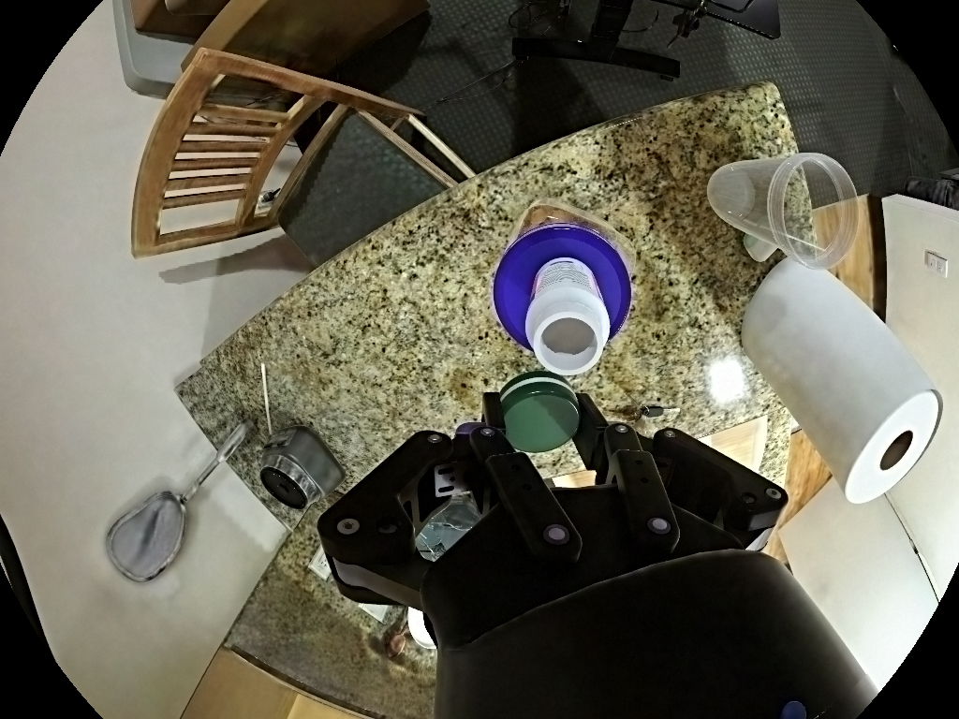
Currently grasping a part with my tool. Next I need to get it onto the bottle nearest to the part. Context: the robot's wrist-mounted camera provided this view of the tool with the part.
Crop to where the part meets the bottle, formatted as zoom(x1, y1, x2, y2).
zoom(440, 270, 650, 480)
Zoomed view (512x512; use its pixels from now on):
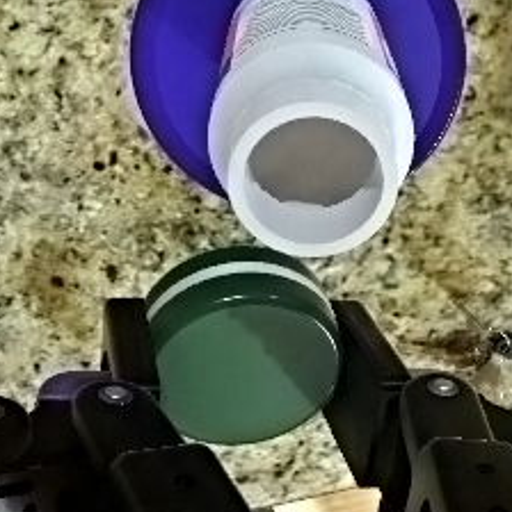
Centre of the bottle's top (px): (313, 182)
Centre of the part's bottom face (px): (234, 326)
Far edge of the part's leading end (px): (231, 397)
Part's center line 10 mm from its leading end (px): (240, 360)
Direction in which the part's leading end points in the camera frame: [0.00, -0.53, 0.85]
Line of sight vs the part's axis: 40 deg
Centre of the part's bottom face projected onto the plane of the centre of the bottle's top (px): (243, 243)
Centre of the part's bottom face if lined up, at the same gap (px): (316, 260)
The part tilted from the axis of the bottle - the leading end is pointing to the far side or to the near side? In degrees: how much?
Near side, 4 deg
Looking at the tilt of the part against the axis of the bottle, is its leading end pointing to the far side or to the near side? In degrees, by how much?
Near side, 4 deg
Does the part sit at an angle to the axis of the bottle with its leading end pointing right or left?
Left
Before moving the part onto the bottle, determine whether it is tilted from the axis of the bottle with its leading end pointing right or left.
Left
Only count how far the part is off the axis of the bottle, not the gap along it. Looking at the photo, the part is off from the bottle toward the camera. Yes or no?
No
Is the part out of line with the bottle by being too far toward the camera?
No
